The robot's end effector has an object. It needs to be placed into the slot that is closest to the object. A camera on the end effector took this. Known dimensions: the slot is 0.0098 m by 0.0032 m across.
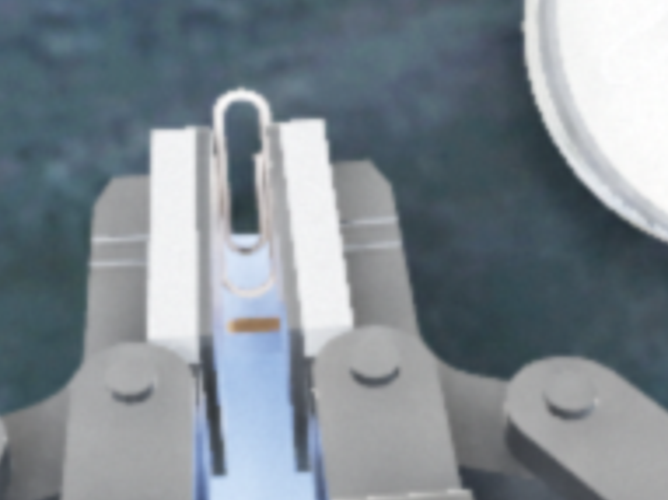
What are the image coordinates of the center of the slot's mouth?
(267,324)
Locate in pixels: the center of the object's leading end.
(250,297)
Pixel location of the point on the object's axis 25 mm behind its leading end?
(237,116)
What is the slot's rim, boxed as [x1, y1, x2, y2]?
[228, 315, 306, 333]
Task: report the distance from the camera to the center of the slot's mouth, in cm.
21.4 cm
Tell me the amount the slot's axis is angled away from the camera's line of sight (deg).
57 degrees
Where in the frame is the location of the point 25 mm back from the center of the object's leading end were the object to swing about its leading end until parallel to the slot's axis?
(241,117)
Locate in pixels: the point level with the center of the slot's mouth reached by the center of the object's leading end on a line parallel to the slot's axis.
(252,332)
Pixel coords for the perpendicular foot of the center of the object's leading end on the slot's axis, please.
(265,288)
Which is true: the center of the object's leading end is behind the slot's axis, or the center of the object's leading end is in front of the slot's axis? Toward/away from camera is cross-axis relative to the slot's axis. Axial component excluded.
in front
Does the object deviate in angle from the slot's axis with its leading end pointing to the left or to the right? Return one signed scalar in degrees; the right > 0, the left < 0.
1
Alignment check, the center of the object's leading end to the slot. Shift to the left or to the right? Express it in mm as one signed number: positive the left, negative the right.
-1.9
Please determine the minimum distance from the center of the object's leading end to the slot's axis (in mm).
2.7 mm
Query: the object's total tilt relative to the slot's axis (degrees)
1 degree
